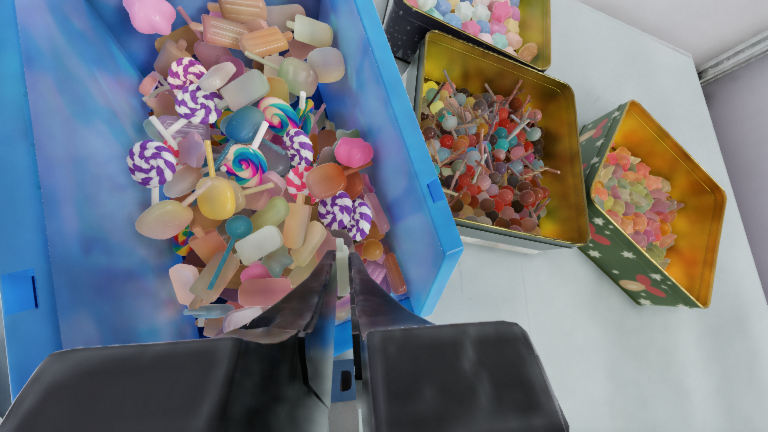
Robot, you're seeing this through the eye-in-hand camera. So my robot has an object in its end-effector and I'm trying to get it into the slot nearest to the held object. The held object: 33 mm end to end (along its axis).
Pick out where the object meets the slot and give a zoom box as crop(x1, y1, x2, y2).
crop(190, 152, 470, 432)
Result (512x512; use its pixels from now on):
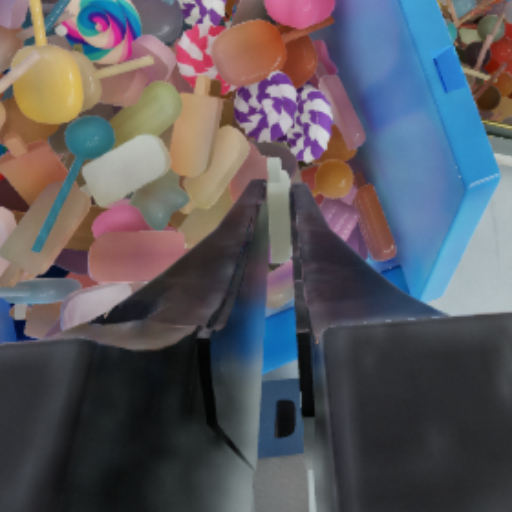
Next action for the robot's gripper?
Swing the object's rear end 9° to the far side, pivoting on its leading end. Shift the object 0.0016 m left and 0.0010 m to the near side. Then slide it straight in.
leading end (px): [282, 255]
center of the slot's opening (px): [285, 417]
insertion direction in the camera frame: [0.01, 0.97, 0.24]
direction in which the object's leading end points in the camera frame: [-0.02, 0.92, 0.39]
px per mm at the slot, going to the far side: 2.5
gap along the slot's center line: 0.0580 m
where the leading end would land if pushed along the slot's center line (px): [290, 414]
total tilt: 9°
